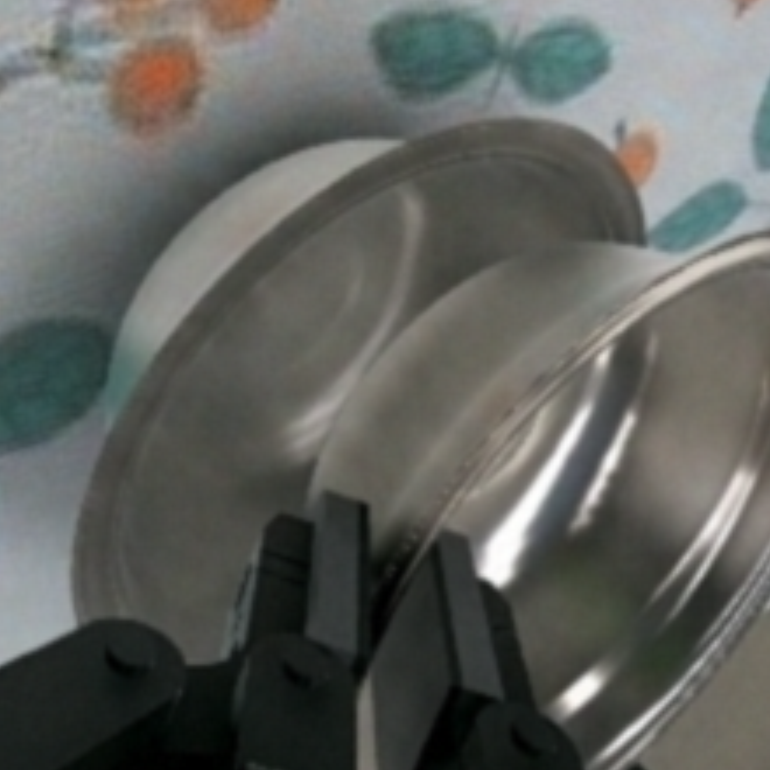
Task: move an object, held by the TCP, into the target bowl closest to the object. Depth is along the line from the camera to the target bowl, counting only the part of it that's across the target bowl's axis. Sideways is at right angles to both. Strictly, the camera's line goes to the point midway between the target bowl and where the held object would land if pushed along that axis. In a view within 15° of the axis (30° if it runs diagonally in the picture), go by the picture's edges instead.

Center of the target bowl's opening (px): (403, 428)
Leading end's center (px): (465, 421)
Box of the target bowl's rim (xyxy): [117, 153, 621, 677]
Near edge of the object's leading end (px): (389, 341)
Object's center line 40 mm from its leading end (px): (615, 557)
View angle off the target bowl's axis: 58°
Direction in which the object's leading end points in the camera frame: [-0.61, -0.41, 0.68]
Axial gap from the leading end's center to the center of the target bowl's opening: 4.7 mm
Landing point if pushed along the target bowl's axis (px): (450, 406)
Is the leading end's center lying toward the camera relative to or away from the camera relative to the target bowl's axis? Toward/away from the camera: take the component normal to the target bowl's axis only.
Away
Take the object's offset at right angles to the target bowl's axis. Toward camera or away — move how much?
7.2 mm toward the camera.
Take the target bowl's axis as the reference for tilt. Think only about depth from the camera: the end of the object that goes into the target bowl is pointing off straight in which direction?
Away from the camera
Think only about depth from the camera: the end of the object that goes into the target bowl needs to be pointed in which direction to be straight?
Toward the camera
